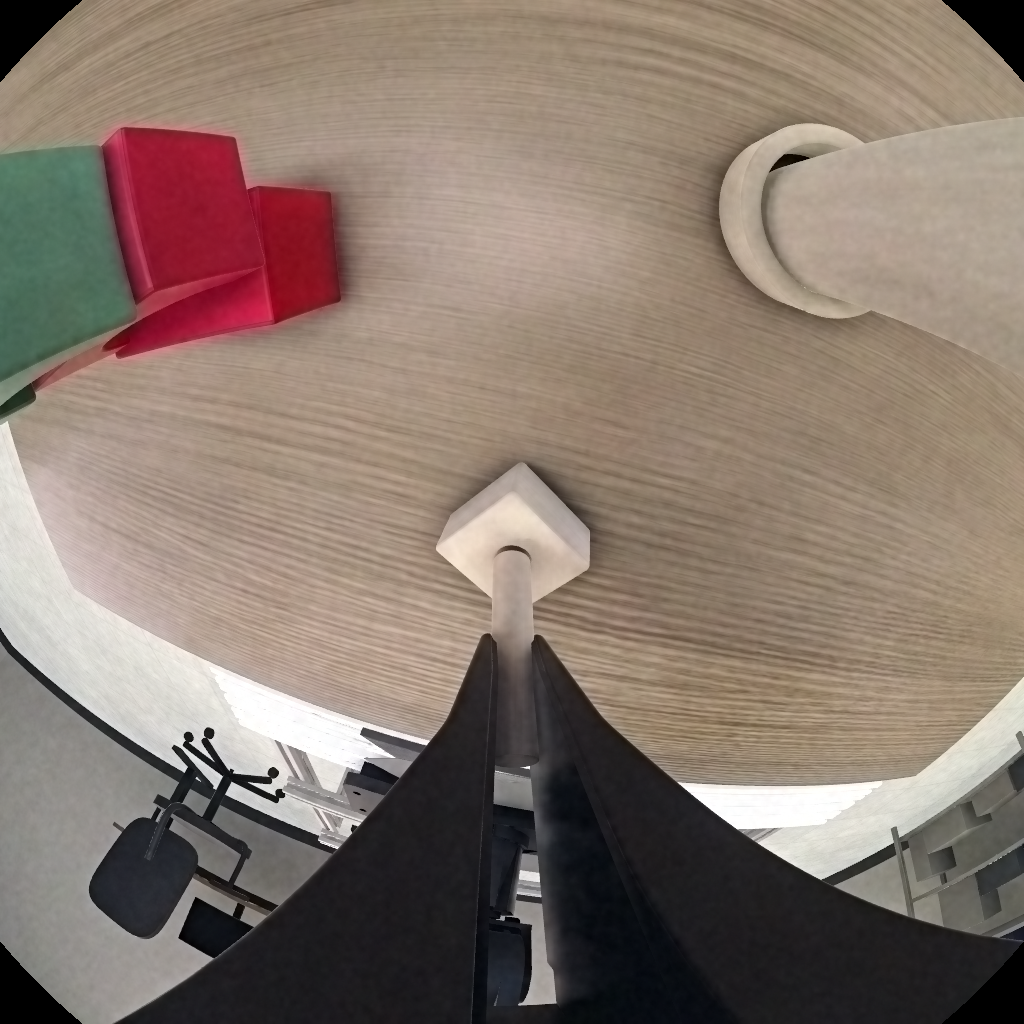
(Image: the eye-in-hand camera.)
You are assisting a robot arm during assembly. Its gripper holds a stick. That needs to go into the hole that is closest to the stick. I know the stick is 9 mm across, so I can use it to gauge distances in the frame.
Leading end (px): [511, 561]
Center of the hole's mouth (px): [513, 561]
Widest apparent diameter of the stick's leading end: 37 px
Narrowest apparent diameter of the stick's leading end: 24 px
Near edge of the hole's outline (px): [516, 547]
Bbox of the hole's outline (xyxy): [495, 546, 531, 575]
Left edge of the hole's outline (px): [494, 557]
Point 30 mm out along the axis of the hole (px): [492, 650]
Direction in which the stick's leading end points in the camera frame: [-0.01, -0.68, 0.73]
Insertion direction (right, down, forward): [0.15, -0.54, 0.83]
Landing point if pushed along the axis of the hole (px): [514, 548]
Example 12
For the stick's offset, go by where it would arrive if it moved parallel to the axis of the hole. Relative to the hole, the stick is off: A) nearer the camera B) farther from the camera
A
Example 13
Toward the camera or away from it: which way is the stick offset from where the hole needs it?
Toward
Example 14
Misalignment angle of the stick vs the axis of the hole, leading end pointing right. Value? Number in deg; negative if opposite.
-11
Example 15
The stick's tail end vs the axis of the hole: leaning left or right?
Right
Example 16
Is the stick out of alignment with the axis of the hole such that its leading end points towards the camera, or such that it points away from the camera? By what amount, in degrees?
8° towards
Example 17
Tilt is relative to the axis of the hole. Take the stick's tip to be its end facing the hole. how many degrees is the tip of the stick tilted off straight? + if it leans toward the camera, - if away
+8°
